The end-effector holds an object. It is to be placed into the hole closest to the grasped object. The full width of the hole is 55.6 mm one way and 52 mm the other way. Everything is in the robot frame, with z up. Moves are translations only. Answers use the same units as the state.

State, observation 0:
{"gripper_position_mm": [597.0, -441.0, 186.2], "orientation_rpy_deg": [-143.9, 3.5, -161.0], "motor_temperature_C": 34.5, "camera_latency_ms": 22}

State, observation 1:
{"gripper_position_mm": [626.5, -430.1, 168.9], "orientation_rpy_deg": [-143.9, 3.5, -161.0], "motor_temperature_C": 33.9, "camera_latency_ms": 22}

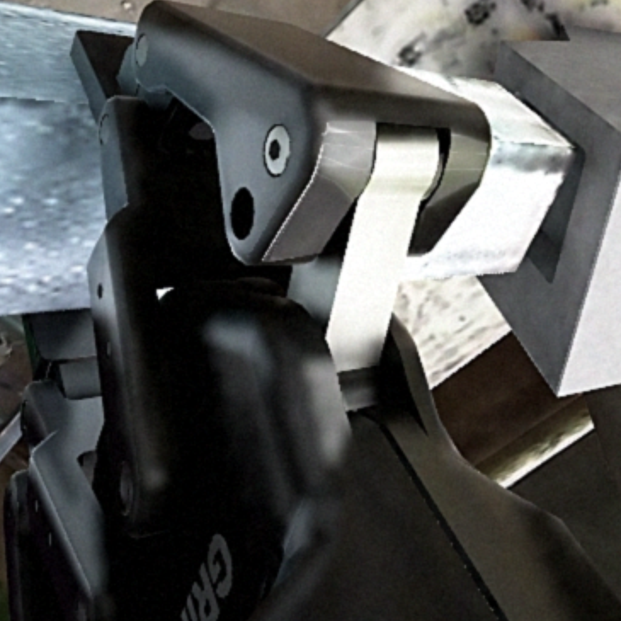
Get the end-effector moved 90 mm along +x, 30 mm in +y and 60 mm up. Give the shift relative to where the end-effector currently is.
[90.0, 30.0, 60.0]
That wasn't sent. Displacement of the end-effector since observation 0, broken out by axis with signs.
[29.5, 10.9, -17.3]
